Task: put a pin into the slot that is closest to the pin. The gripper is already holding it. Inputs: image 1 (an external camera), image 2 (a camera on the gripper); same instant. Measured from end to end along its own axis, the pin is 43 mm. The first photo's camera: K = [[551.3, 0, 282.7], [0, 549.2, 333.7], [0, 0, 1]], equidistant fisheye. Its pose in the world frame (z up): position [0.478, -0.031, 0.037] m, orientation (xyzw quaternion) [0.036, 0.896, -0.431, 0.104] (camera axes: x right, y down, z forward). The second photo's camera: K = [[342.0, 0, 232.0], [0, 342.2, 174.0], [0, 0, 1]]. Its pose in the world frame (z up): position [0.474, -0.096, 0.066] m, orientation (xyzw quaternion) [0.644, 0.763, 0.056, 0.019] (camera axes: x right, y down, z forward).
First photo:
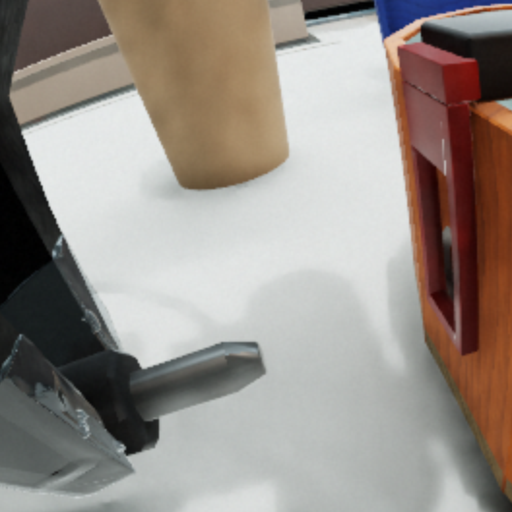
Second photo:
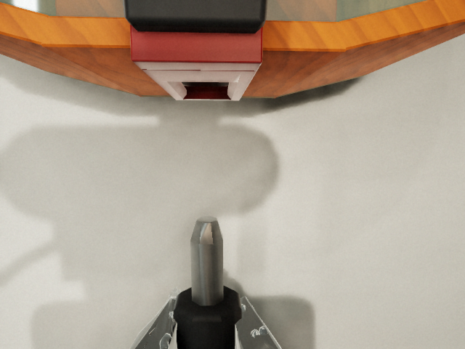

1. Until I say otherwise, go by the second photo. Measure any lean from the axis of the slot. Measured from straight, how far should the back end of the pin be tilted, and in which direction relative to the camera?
3.9°, toward the camera
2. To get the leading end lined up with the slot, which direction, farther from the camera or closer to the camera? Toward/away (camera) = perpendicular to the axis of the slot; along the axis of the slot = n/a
Closer
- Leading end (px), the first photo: (263, 357)
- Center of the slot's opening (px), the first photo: (437, 242)
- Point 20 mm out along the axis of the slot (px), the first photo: (305, 277)
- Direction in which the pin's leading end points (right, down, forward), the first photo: [0.95, -0.32, -0.06]
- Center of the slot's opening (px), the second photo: (204, 91)
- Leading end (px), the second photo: (206, 218)
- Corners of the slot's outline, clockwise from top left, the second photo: (170, 82), (232, 82), (228, 98), (185, 98)
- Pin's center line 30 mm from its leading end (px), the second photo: (208, 328)
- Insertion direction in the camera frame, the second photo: [0.00, -0.99, -0.11]
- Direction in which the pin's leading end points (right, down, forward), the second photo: [0.00, -0.98, -0.18]
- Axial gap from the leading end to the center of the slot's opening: 2.92 cm
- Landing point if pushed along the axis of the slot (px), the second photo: (205, 98)
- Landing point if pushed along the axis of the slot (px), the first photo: (441, 307)
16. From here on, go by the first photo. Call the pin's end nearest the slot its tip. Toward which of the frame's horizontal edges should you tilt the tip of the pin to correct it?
Toward the bottom edge
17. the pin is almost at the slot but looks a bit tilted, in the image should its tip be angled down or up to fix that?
its tip should be angled down.
